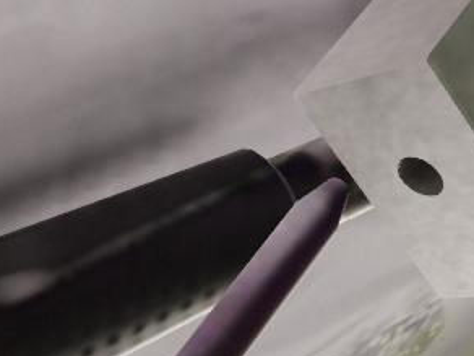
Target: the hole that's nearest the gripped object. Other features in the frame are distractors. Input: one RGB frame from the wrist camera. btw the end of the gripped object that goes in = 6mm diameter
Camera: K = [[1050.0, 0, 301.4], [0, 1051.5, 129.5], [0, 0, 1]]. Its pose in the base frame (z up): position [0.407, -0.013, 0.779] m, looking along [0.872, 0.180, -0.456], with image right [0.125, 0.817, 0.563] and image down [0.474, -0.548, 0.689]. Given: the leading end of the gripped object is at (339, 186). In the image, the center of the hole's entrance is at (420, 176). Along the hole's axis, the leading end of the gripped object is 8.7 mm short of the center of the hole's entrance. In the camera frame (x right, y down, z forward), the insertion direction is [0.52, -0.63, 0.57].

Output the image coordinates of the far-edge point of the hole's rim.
(410, 188)
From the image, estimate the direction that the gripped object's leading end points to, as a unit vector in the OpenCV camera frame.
[0.52, -0.63, 0.58]
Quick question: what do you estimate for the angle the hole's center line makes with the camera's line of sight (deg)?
53°
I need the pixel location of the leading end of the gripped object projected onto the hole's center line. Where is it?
(387, 223)
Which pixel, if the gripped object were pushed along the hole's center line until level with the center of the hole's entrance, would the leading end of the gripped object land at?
(373, 141)
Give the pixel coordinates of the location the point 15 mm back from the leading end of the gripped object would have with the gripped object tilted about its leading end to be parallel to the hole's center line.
(273, 273)
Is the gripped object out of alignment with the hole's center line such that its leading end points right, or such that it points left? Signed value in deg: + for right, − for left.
0
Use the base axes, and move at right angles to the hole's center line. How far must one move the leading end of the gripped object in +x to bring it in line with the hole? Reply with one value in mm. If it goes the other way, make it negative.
2.4
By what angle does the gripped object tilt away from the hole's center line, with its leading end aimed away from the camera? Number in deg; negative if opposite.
0
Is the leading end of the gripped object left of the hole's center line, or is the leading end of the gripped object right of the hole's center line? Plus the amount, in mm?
Left, 7.4 mm
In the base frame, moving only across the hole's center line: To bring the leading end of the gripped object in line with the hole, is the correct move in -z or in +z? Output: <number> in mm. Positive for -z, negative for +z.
-6.6
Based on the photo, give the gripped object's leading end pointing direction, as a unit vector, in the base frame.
[0.27, 0.87, -0.40]
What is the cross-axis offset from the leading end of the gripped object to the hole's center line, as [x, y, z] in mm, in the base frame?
[2.4, 2.3, 6.6]
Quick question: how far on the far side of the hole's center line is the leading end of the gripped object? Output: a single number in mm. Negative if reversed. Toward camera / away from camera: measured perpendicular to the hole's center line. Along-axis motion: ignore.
-0.2
